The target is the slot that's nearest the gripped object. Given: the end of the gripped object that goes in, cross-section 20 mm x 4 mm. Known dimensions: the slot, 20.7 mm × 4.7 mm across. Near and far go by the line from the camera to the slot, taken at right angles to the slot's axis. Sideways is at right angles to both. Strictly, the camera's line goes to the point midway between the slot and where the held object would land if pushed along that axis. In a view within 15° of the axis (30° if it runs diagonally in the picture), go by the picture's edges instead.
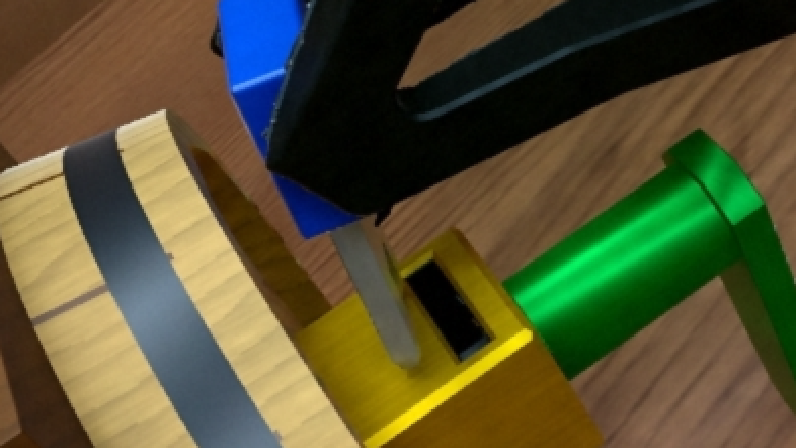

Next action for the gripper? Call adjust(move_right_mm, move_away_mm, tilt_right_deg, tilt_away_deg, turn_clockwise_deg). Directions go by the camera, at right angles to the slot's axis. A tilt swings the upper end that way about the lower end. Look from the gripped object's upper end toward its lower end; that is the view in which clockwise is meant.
adjust(6.2, -0.1, -8, 0, -12)

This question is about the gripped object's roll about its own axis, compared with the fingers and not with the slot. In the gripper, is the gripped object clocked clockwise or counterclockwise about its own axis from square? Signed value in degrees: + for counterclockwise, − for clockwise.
-9

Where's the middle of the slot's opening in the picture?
(444, 305)

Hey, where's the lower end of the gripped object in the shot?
(401, 324)

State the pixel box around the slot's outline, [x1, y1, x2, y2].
[399, 252, 492, 361]

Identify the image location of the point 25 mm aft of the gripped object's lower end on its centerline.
(337, 190)

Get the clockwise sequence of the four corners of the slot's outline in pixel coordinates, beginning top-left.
(399, 274), (431, 252), (492, 337), (458, 361)

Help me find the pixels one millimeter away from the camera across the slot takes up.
4.9

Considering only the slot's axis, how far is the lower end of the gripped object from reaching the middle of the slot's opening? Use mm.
2 mm

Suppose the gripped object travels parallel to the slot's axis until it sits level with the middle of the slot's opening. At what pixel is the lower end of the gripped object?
(406, 330)
